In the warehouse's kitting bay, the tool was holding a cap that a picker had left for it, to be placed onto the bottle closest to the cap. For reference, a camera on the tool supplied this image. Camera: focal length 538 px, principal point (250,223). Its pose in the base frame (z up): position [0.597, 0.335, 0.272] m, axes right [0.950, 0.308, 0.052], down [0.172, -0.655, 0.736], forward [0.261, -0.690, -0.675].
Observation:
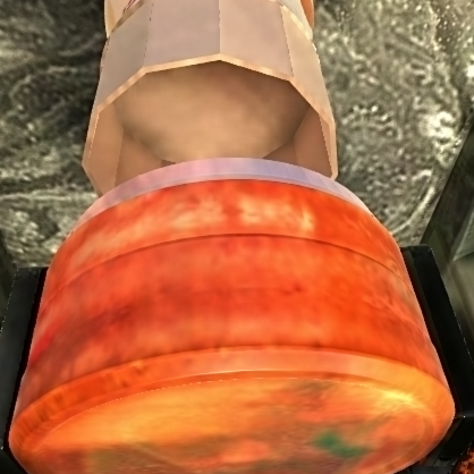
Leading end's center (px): (226,271)
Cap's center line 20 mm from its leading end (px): (231,358)
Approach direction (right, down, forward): [-0.05, -0.74, 0.68]
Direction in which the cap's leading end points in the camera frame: [-0.07, -0.77, 0.64]
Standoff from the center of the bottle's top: 33 mm
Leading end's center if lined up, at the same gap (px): (213,273)
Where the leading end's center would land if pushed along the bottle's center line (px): (223,167)
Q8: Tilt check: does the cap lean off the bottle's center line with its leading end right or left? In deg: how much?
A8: 1 degree left
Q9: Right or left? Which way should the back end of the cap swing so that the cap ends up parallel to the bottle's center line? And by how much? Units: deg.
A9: 1 degree left
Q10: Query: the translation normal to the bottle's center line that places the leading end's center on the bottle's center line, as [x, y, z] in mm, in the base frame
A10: [-2.6, -1.4, 0.0]
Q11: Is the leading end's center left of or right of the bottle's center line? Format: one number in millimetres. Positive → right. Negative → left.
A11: 3
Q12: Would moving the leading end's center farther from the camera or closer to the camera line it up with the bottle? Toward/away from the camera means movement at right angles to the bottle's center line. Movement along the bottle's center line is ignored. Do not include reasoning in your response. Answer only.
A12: Farther
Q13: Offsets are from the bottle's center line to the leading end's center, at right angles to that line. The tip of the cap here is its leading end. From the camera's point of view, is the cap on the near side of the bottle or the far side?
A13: The near side.
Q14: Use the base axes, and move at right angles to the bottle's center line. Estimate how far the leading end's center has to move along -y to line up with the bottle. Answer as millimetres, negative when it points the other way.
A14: 1
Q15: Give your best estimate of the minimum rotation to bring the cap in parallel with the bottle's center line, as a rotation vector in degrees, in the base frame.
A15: [-2, -2, 0]
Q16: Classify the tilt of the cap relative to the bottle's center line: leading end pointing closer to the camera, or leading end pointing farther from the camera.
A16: Closer
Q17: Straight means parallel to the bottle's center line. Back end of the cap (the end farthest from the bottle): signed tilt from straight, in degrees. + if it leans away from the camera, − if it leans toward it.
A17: 3°
